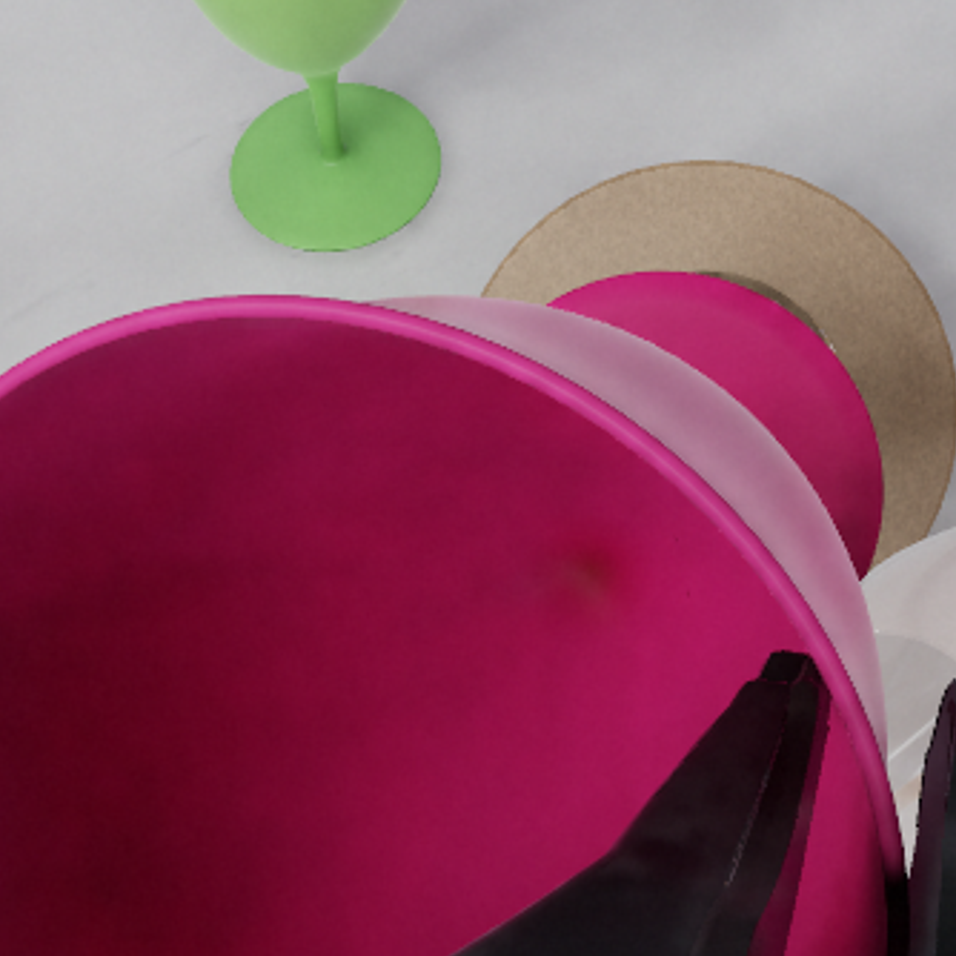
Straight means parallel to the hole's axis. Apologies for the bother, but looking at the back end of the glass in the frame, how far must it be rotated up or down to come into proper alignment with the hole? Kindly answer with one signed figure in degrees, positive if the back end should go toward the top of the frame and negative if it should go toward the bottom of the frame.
+2°
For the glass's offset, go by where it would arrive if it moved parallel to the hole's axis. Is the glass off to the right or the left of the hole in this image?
The left
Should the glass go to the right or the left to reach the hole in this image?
The right
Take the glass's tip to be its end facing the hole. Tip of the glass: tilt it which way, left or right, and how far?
6° to the left
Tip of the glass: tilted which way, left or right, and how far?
6° to the right
